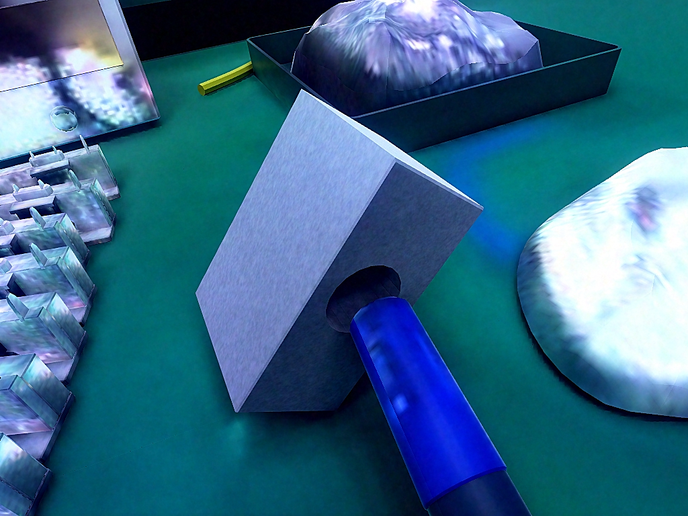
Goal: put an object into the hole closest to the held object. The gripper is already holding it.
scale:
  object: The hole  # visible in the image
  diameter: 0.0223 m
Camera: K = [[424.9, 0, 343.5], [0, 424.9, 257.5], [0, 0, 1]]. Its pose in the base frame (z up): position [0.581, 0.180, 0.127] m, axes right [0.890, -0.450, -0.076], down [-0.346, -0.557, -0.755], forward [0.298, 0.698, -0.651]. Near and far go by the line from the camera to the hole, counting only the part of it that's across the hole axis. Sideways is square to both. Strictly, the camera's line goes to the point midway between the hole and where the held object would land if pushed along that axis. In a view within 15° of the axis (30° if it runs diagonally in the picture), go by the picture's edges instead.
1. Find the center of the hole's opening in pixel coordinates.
(364, 300)
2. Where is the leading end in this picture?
(378, 315)
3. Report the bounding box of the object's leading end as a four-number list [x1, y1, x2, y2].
[347, 293, 408, 335]
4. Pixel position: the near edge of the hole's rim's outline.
(346, 277)
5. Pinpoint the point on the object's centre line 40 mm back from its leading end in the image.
(459, 477)
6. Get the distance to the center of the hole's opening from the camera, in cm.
11.3 cm
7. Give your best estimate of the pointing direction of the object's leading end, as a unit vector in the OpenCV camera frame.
[-0.34, -0.69, 0.63]
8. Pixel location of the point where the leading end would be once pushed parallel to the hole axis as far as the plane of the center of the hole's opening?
(365, 299)
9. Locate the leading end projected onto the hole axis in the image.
(377, 316)
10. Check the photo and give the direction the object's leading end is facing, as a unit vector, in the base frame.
[0.13, 0.98, 0.14]
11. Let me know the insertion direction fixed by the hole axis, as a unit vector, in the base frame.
[0.00, 1.00, 0.00]
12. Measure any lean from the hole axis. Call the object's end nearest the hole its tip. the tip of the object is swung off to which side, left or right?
right
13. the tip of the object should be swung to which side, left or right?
left
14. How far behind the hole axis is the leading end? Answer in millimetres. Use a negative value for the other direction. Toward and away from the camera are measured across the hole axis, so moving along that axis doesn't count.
-0.1
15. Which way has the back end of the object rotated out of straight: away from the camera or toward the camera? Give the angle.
Away from the camera, 4°
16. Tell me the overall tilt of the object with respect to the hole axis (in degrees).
11°
